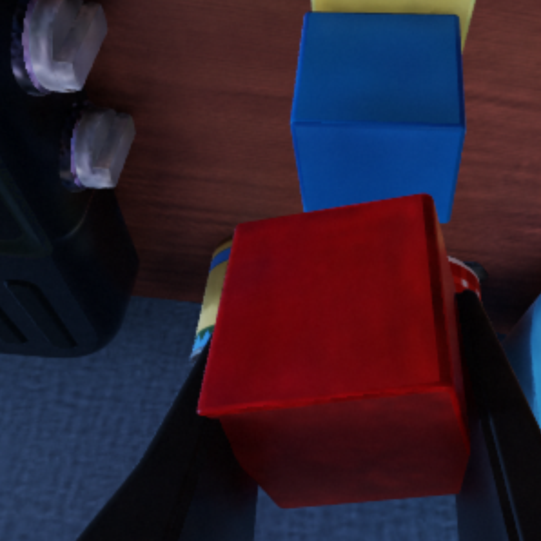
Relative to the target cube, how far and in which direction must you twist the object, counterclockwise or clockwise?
Twist it 13° clockwise.

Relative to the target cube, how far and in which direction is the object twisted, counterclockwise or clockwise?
It's twisted 13° counterclockwise.

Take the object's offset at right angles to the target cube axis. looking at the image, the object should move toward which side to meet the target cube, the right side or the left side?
the right side

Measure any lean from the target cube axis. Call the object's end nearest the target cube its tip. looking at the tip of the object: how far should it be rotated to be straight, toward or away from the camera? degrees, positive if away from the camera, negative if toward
-10°

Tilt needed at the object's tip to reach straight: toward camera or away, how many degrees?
Toward, 10°

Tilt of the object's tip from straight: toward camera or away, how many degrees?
Away, 10°

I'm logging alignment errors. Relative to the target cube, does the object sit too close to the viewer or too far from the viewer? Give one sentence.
It sits too close to the viewer.

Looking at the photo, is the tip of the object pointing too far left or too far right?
It's pointing too far left.

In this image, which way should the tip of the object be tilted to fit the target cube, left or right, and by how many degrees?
Right, 2 degrees

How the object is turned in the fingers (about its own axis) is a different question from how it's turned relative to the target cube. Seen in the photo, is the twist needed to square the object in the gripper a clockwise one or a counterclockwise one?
It's a clockwise twist.
